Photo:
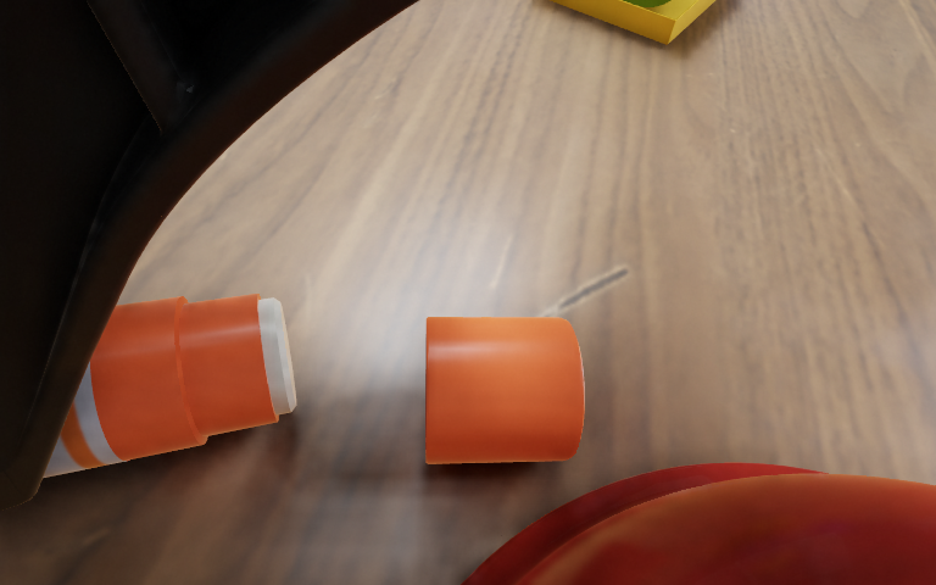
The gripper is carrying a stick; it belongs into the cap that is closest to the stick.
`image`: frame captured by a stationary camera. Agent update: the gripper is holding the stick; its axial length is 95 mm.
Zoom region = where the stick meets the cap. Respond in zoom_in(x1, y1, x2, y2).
zoom_in(0, 10, 550, 560)
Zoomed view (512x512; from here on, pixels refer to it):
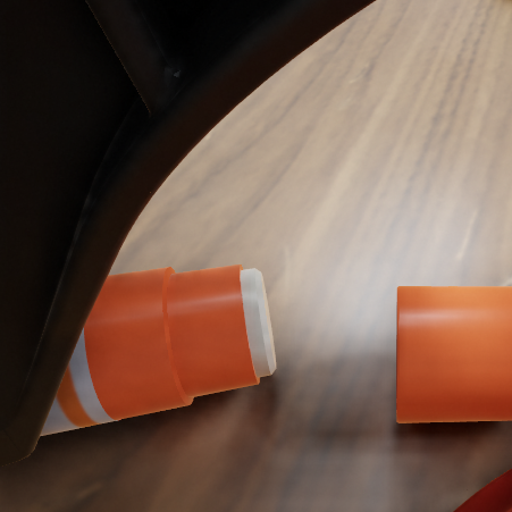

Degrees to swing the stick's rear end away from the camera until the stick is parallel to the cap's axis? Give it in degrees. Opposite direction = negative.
+10

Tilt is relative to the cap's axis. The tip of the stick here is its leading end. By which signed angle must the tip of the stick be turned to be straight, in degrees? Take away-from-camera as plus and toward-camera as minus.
-10°

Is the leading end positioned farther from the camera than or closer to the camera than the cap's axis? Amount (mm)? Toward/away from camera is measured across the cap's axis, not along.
Can't tell exactly from this view: probably between 9.0 mm closer and 21.0 mm farther. A closer look or another angle would help.

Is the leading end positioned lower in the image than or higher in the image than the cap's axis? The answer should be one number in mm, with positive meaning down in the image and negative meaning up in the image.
-6.5

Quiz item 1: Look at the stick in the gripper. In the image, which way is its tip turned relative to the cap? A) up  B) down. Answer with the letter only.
A

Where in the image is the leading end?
(268, 320)

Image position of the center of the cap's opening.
(396, 353)

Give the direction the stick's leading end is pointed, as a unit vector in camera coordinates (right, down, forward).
[0.95, -0.15, 0.27]

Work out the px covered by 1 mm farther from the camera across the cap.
0.2

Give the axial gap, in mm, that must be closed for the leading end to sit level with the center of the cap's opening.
24.8 mm

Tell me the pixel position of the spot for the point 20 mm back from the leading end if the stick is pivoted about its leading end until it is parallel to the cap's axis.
(162, 320)

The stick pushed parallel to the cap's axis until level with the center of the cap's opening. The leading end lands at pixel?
(396, 319)

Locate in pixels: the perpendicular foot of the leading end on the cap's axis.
(266, 354)
